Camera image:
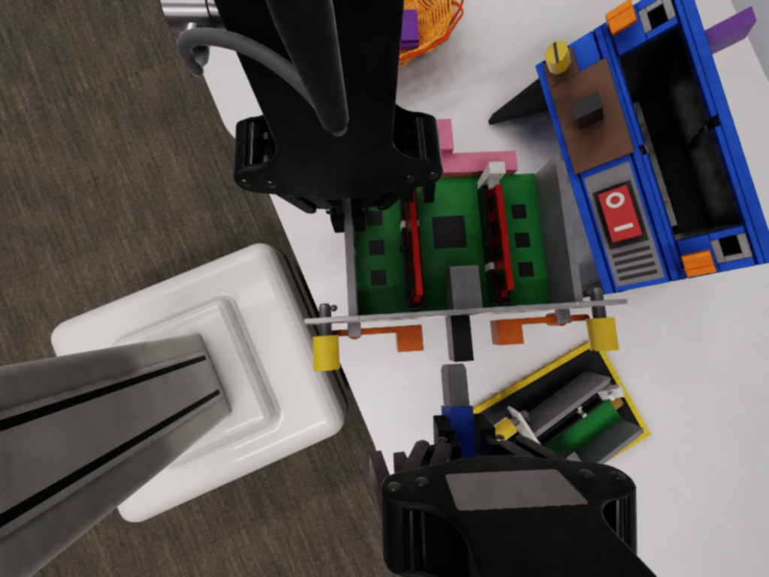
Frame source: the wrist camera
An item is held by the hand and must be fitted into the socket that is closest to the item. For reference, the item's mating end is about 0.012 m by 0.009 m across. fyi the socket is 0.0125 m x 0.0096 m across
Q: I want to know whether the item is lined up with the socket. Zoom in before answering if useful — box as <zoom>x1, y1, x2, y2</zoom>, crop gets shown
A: <zoom>340, 260, 530, 450</zoom>
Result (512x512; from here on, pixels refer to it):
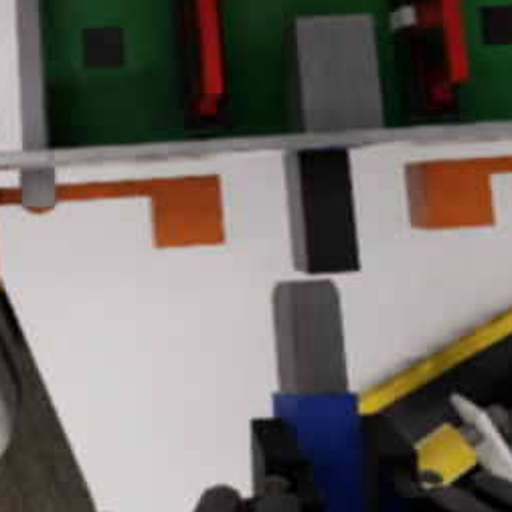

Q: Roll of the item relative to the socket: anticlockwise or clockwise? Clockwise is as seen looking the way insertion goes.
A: clockwise

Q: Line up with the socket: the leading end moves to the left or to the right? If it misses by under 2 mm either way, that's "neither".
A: right

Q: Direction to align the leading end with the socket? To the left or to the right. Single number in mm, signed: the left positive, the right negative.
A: -10

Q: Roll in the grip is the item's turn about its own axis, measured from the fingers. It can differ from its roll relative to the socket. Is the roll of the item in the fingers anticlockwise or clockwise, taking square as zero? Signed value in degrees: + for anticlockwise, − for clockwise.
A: -12.5

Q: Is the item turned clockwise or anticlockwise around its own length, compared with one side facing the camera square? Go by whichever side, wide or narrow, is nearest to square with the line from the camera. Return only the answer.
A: clockwise
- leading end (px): [303, 280]
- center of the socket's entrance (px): [337, 147]
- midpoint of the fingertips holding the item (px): [318, 456]
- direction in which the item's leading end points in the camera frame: [-0.04, -0.97, 0.24]
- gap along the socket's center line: 28 mm
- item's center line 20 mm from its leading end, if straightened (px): [311, 375]
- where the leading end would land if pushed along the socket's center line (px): [292, 150]
